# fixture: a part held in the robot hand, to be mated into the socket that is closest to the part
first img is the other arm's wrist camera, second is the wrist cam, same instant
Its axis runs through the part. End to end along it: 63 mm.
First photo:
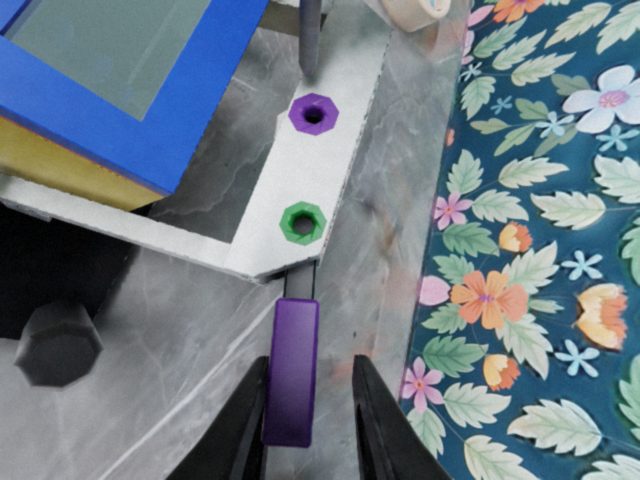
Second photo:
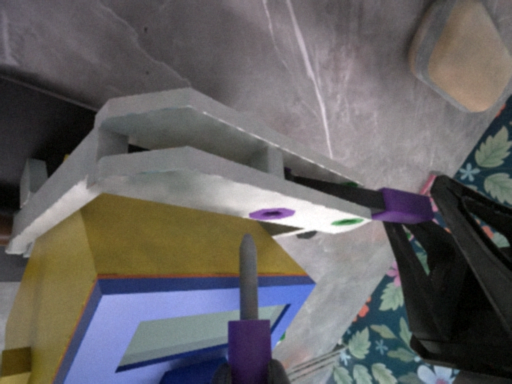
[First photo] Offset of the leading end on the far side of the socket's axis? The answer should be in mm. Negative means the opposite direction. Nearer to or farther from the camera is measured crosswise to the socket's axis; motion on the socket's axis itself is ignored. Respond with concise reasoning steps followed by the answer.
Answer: The first photo: leading end at [307, 75], socket at [313, 113]
The second photo: leading end at [247, 234], socket at [271, 214]
Let g be the gap along the axis, d the offset away from the first photo's camera, and s the offset to the right in the first photo
s ≈ -1.9 mm
In the first photo it looks 12.0 mm out along the axis: 0.64 g + 0.77 d + 0.01 s = 12.0
In the second photo it looks 6.3 mm out along the axis: 0.97 g - 0.12 d - 0.21 s = 6.3
Solving: g = 7.3 mm, d = 9.6 mm
Answer: 9.6
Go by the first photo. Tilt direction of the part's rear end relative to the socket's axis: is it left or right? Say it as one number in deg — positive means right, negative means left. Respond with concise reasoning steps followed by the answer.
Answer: Leading end at [307, 75]
20 mm back along its center line: [310, 12]
If it were straight, that would be at [304, 15]
The difference has a component of 5.4 px right
At about 3.63 px/mm, that's 5.4 / 3.63 = 1.5 mm
Its rear end leans asin(1.5 / 20) = 4° that way, so its leading end points left
Answer: 4
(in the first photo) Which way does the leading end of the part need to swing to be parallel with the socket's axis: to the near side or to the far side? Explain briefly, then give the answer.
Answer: If it were straight, the part would be seen about 46° from end-on
It's seen about 50° from end-on
Its rear end leans 50 - 46 = 4° to the far side, so its leading end points to the near side
Answer: far side
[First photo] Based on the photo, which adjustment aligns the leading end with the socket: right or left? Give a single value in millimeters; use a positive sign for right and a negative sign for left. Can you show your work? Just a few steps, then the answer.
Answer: Leading end at [307, 75], socket at [313, 113]
Gap along the axis ≈ 7.3 mm
Pushed straight in, it lands at [307, 91]
Its miss has a component of 5.3 px left
Scale that way ≈ 2.79 px/mm
Offset = 5.3 / 2.79 = 1.9 mm
Answer: 1.9
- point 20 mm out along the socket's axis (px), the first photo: [312, 65]
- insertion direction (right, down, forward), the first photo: [-0.01, 0.29, 0.96]
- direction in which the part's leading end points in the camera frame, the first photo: [-0.08, 0.35, 0.93]
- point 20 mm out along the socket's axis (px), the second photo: [276, 269]
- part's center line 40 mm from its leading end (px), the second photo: [250, 362]
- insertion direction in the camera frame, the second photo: [-0.06, -0.95, 0.32]
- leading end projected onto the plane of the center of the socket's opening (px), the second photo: [246, 214]
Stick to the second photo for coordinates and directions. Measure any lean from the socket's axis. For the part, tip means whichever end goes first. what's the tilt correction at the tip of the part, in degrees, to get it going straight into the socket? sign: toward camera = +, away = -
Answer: +6°
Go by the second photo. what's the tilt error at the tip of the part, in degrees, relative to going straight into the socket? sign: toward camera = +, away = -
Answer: -6°
